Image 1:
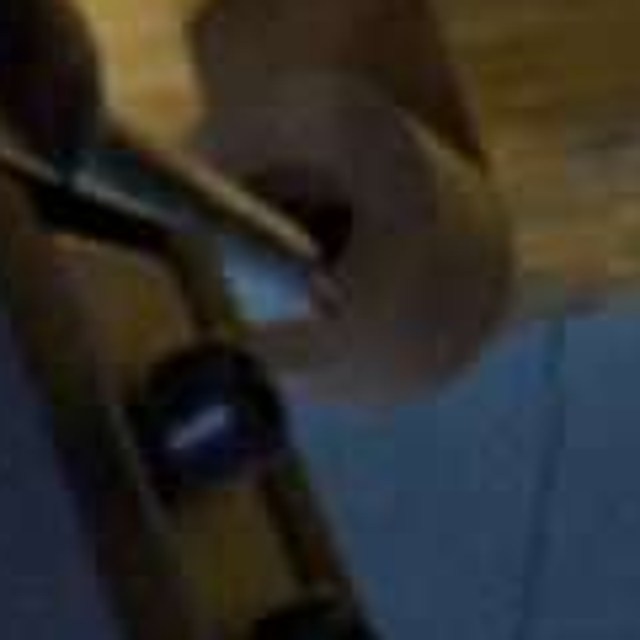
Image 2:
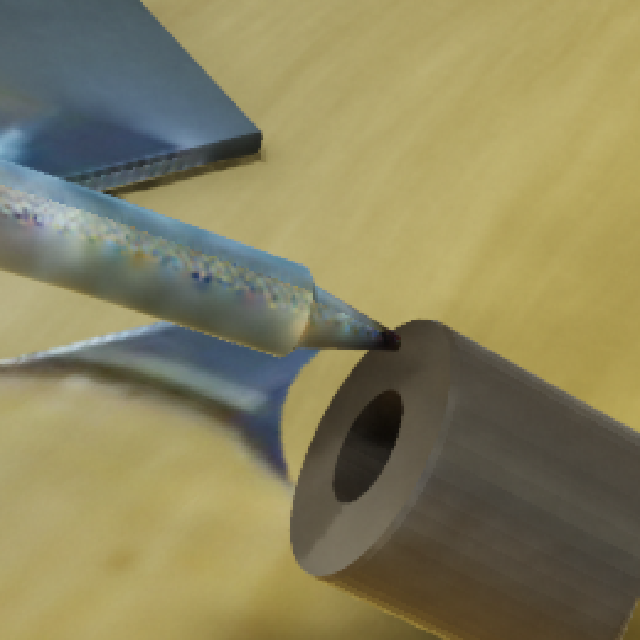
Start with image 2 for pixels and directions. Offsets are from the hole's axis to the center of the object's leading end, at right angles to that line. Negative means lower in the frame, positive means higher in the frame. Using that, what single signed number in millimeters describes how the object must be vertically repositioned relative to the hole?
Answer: -8 mm
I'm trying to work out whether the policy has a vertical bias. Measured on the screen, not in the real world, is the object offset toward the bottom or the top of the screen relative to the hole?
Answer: Top
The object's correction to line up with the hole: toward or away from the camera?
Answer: Away
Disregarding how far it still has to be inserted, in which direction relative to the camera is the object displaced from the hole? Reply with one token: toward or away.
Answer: toward
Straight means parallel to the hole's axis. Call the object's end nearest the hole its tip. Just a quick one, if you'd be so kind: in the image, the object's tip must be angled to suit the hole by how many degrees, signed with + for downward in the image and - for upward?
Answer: +12°
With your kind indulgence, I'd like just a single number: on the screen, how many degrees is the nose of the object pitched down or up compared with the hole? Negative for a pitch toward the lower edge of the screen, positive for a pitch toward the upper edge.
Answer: +12°
